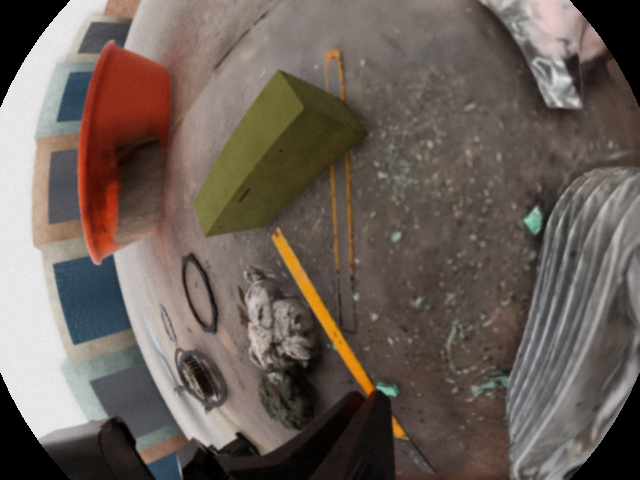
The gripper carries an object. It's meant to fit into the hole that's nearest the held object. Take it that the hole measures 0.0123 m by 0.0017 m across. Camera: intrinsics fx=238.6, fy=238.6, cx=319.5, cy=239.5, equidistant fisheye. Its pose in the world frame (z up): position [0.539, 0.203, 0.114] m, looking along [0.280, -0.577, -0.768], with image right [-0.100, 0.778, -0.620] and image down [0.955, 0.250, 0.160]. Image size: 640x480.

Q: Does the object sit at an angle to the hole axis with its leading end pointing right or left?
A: left
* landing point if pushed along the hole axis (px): [257, 189]
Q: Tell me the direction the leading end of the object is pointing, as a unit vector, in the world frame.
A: [-0.71, -0.70, 0.06]
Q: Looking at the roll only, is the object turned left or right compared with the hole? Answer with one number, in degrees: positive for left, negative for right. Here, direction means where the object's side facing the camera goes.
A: 13
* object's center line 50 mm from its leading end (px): [327, 321]
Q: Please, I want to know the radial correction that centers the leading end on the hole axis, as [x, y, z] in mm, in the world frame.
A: [3.5, -4.1, 5.3]
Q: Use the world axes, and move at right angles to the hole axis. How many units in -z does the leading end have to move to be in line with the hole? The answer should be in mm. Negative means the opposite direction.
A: -5.3
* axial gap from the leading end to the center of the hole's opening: 25.2 mm
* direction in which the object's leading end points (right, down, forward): [-0.51, -0.85, 0.16]
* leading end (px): [275, 231]
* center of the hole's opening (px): [244, 195]
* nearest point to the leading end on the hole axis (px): [261, 238]
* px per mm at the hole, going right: 1.9
